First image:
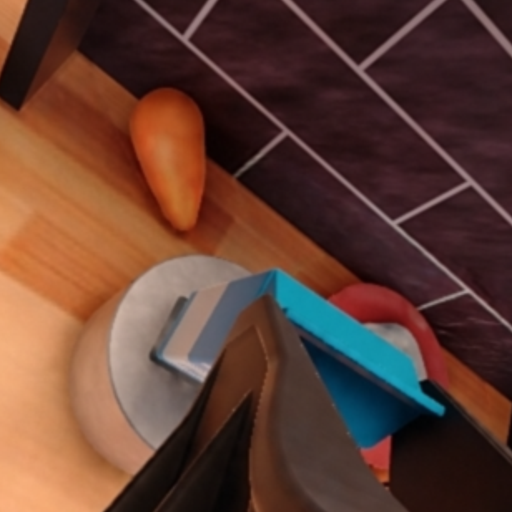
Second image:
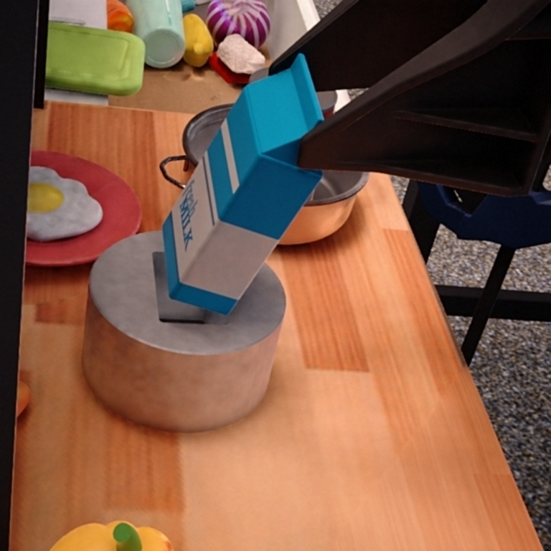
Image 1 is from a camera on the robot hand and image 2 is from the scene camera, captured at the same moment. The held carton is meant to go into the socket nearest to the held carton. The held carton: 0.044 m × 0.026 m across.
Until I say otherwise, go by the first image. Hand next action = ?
Swing the held carton's back end 8.1° toward the top of the picture and 16.6° away from the viewer, pivoting on its leading end. Then push it straight in.

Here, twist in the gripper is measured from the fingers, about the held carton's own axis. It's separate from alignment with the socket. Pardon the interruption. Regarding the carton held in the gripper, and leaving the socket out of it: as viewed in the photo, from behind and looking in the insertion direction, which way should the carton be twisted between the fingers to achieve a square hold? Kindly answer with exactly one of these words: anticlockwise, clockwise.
anticlockwise

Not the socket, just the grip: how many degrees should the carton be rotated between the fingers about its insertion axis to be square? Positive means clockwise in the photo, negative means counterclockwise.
-5.4°
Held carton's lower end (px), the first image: [227, 354]
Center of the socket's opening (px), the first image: [216, 358]
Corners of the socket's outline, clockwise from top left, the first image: [180, 293], [277, 358], [252, 422], [146, 358]
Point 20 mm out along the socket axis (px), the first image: [246, 346]
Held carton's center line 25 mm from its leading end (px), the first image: [252, 356]
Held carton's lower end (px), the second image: [193, 270]
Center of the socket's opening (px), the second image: [189, 286]
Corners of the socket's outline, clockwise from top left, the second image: [151, 251], [216, 254], [229, 325], [159, 322]
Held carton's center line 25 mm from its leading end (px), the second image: [222, 225]
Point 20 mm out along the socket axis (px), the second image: [196, 247]
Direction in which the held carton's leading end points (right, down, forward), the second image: [-0.48, 0.69, 0.54]
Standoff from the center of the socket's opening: 8.5 mm
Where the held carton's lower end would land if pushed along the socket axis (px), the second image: [190, 287]
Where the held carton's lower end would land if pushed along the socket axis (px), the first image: [215, 359]
